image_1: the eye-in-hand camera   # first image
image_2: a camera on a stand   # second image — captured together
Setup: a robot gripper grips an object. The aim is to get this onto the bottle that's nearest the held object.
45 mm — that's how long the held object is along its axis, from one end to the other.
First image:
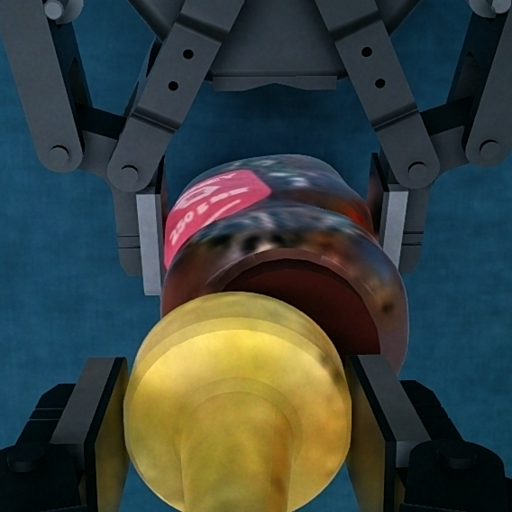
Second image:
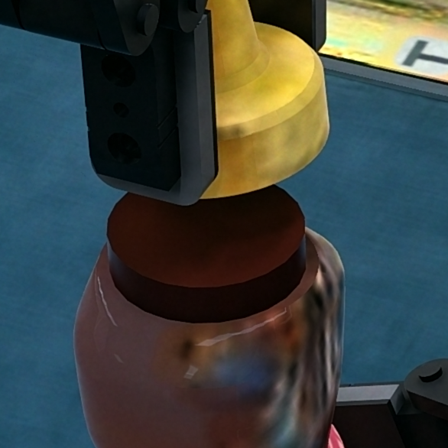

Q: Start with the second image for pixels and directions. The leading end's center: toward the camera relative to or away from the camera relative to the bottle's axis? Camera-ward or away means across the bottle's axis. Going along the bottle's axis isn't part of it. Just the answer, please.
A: Away

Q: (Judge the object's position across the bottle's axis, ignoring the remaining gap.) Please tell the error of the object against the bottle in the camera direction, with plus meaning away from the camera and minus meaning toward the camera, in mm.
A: +11.7 mm

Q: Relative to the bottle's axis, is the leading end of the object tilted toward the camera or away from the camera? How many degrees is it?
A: Toward, 3 degrees

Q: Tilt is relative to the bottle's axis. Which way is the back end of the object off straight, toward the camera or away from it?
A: Away from the camera, by 3°.

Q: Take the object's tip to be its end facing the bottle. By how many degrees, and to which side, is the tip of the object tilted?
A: 3° to the right
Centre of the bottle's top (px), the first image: [291, 355]
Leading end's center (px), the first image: [236, 390]
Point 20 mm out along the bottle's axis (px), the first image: [301, 394]
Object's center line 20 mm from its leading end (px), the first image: [237, 444]
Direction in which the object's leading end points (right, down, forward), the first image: [0.02, -0.26, 0.96]
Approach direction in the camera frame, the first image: [0.00, -0.20, 0.98]
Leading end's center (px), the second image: [216, 139]
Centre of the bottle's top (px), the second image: [205, 225]
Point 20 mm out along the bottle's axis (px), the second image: [201, 136]
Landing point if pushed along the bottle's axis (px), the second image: [218, 187]
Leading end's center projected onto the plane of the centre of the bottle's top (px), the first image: [235, 369]
